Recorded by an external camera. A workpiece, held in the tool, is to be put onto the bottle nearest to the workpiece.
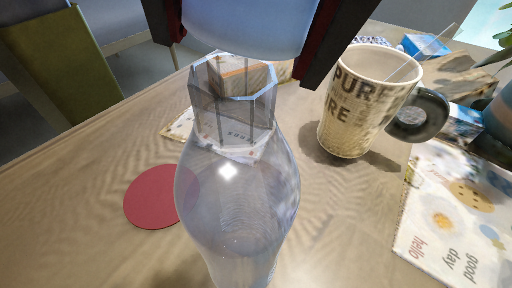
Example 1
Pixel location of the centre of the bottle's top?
(232, 73)

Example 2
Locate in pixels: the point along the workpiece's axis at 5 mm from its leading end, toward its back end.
(247, 16)

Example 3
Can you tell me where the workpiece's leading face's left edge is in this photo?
(182, 21)

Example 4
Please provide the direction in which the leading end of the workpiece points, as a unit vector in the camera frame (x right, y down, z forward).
[-0.24, 0.72, 0.65]

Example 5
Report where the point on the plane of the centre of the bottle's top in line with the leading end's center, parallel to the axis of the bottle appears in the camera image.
(244, 67)

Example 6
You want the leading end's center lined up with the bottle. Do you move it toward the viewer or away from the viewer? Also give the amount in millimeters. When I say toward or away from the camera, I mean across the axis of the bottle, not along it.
toward, 3 mm

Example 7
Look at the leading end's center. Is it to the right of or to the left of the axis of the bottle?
right

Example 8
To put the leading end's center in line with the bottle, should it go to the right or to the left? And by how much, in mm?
left, 3 mm

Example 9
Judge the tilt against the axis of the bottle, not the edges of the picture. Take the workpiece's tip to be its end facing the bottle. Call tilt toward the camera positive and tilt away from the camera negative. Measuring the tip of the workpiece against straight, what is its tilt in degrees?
+6°
